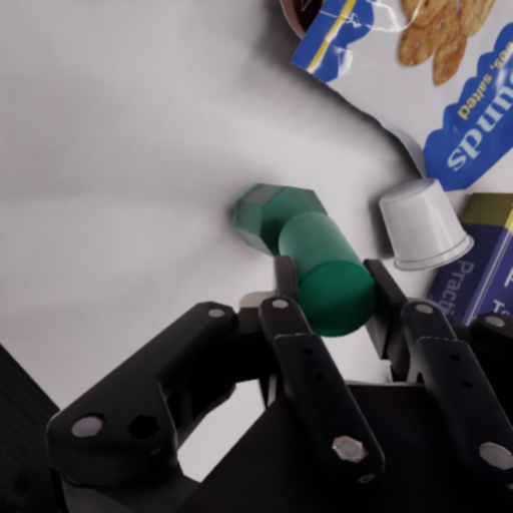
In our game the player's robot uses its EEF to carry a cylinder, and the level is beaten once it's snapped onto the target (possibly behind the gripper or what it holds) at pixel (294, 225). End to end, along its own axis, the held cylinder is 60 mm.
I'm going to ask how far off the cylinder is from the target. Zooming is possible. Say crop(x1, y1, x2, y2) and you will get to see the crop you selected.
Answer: crop(190, 110, 490, 410)
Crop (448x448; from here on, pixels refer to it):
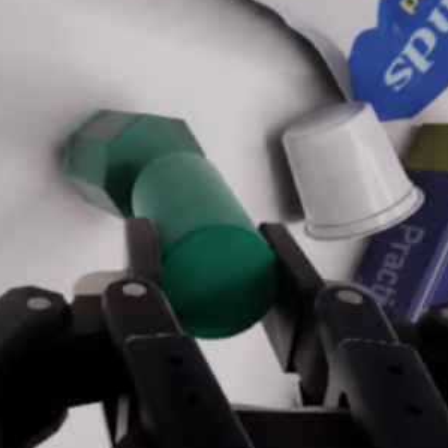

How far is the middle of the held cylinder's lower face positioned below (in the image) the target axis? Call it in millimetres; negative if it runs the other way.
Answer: 6

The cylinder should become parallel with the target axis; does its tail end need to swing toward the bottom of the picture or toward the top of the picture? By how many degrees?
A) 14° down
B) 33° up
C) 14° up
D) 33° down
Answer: C

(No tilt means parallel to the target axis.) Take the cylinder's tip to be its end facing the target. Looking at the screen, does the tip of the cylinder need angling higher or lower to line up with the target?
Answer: Lower

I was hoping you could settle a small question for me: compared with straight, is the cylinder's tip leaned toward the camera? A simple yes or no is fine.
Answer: No

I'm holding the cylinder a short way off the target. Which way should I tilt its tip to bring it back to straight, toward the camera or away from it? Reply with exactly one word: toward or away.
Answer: toward

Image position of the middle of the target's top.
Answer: (156, 171)

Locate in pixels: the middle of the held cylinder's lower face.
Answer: (178, 196)

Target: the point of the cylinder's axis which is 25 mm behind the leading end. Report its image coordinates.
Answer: (191, 223)

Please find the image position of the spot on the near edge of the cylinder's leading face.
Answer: (135, 179)

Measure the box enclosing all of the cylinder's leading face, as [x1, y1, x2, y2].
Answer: [131, 151, 225, 239]

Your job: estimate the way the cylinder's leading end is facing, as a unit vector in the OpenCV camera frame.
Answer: [-0.03, -0.34, 0.94]

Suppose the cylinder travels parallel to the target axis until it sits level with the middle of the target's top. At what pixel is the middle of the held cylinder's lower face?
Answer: (151, 187)

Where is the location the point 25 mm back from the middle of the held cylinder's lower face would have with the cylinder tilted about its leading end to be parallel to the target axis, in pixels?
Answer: (223, 211)
